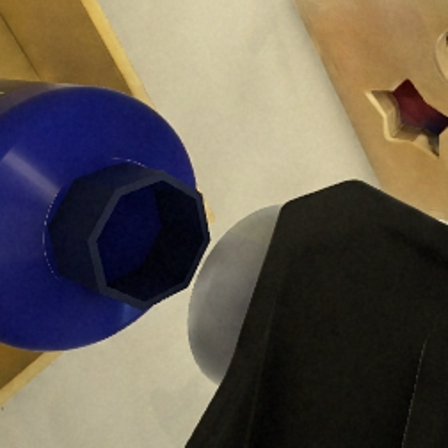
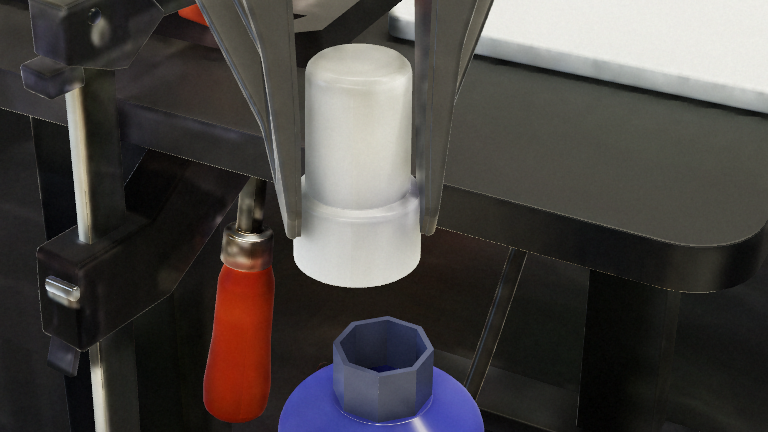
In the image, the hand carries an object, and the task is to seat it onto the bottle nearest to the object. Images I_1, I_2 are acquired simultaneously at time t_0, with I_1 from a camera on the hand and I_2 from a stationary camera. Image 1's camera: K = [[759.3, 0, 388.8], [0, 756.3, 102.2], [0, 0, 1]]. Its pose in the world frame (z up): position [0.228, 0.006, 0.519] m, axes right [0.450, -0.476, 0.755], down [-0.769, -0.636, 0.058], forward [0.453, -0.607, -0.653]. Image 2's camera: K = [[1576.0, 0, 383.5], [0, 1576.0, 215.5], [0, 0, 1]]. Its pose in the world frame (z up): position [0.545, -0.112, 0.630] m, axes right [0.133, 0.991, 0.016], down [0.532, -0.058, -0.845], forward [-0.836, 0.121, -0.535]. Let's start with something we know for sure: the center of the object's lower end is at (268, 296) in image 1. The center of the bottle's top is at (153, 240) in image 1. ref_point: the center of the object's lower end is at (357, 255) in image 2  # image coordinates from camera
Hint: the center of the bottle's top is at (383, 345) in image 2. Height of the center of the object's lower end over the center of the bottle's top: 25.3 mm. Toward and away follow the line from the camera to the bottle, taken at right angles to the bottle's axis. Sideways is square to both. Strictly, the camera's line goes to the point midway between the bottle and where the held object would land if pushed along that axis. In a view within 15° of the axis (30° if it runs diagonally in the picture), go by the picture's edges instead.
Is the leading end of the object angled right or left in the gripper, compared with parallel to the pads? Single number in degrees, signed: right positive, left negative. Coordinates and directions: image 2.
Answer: +1

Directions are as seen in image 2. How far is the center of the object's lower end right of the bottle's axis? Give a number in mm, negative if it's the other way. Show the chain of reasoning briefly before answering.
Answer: Leading end at (357, 255), bottle at (383, 345)
Gap along the axis ≈ 25.3 mm
Pushed straight on, it lands at (356, 344)
Its miss has a component of 26.9 px left
Scale that way ≈ 4.25 px/mm
Offset = 26.9 / 4.25 = 6.3 mm
Final answer: -6.3

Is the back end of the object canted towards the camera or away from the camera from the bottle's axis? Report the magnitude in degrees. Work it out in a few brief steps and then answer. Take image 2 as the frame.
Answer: If it were straight, the object would be seen about 56° from end-on
It's seen about 60° from end-on
Its back end leans 60 - 56 = 4° away from the camera, so its leading end points towards the camera
Final answer: 4° away

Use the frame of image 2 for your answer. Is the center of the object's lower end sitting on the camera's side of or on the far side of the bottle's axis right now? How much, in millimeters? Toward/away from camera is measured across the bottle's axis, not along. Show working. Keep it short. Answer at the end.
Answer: Image 2: leading end at (357, 255), bottle at (383, 345)
Image 1: leading end at (268, 296), bottle at (153, 240)
Let g be the gap along the axis, d the offset away from image 2's camera, and s the offset to the right in image 2
s ≈ -6.3 mm
In image 2 it looks 20.2 mm out along the axis: 0.8 g + 0.6 d + 0.01 s = 20.2
In image 1 it looks 2.7 mm across the axis (down is positive): 0.91 d - 0.41 s = 2.7
Solving: g = 25.2 mm, d = 0.1 mm
Final answer: 0.1 mm to the far side

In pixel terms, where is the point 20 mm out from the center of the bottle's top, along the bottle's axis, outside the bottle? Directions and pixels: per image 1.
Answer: (226, 263)

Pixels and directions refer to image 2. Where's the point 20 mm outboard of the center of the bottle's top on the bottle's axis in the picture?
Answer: (384, 275)

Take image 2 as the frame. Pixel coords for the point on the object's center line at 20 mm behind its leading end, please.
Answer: (357, 177)

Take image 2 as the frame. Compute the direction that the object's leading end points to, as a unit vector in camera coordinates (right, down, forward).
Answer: [-0.01, 0.88, 0.48]

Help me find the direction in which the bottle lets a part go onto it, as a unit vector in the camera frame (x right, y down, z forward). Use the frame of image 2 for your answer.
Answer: [-0.02, 0.84, 0.53]

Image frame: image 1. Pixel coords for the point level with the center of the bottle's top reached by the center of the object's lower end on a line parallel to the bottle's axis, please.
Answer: (174, 264)
